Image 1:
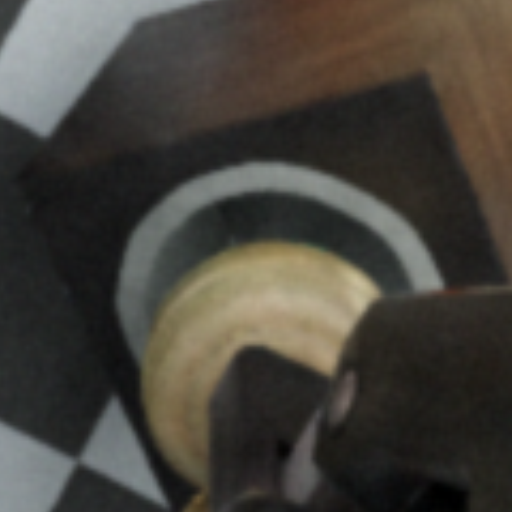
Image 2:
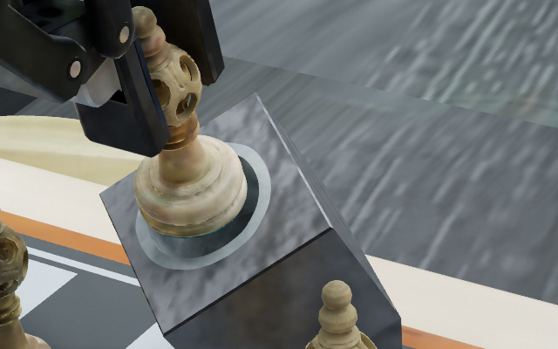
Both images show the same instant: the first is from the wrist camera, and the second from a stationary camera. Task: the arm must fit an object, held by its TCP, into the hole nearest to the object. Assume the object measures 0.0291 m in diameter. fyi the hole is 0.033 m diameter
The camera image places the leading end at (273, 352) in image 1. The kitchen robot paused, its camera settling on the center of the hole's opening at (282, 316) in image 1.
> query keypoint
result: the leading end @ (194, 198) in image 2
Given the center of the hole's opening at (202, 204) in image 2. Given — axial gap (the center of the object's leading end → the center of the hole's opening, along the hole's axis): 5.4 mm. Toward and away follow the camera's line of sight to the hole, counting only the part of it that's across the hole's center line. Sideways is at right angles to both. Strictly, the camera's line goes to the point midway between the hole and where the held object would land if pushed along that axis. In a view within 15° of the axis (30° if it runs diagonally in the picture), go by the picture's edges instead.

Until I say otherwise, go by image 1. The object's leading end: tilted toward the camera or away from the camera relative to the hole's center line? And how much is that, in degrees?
11 deg away
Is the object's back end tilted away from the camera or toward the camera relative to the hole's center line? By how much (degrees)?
11 deg toward
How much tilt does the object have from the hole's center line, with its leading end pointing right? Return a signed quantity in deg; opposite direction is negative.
-11
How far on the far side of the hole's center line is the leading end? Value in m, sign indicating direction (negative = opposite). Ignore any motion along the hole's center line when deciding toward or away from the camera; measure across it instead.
+0.0014
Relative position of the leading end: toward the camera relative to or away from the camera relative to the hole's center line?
away
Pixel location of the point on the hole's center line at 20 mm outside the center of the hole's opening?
(239, 414)
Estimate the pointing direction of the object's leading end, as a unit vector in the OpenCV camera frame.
[-0.08, -0.28, 0.96]
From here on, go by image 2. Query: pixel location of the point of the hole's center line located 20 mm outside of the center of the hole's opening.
(168, 164)
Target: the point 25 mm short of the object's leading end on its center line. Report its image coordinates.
(174, 134)
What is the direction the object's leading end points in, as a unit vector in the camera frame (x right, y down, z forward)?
[0.17, 0.66, 0.73]
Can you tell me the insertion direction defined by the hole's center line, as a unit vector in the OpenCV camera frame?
[0.41, 0.53, 0.74]
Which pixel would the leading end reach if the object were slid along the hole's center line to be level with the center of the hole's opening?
(203, 209)
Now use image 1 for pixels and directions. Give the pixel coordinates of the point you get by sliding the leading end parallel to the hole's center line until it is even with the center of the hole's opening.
(284, 327)
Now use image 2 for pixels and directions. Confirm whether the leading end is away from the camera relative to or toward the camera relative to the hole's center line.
toward
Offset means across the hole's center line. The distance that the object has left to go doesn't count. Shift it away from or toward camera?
Away
